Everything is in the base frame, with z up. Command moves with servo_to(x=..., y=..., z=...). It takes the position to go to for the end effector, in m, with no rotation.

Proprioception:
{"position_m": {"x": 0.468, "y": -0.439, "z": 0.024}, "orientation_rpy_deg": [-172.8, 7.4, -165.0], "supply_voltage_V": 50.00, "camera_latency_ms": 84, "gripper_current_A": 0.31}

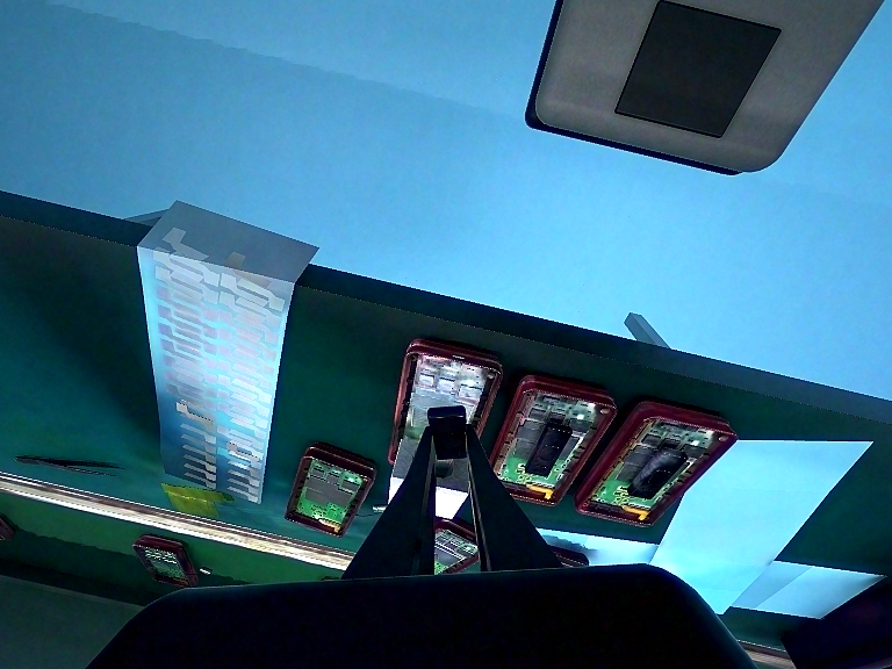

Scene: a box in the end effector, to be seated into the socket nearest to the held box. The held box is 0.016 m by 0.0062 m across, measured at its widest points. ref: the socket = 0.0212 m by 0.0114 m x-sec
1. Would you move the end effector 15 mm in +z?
servo_to(x=0.468, y=-0.439, z=0.039)
